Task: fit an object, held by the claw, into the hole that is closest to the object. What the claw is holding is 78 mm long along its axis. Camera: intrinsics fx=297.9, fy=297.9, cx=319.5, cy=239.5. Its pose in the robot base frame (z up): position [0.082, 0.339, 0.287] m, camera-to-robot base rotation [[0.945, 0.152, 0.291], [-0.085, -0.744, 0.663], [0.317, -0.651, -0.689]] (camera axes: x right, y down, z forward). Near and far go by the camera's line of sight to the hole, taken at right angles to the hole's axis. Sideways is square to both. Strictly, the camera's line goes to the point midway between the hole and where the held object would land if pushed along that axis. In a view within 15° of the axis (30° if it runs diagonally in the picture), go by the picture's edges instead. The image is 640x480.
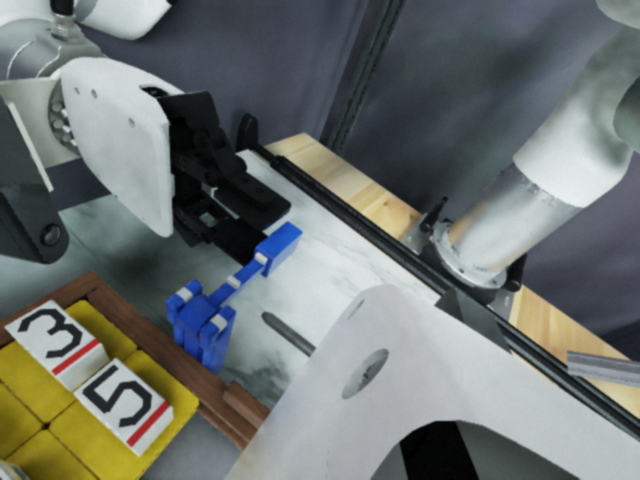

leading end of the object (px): (262, 313)
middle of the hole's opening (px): (221, 333)
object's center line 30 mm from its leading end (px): (308, 349)
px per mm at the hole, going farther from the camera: 0.5
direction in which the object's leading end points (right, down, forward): [-0.81, -0.57, 0.16]
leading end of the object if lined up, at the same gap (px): (237, 346)
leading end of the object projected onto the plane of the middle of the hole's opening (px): (247, 301)

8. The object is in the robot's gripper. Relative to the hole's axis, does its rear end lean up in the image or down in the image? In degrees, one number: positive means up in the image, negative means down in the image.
0

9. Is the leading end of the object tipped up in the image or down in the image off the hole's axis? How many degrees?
0°

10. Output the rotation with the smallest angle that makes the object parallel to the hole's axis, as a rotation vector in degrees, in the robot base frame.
[0, 0, 0]

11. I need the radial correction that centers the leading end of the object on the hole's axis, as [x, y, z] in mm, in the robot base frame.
[-10.1, -13.5, -11.2]
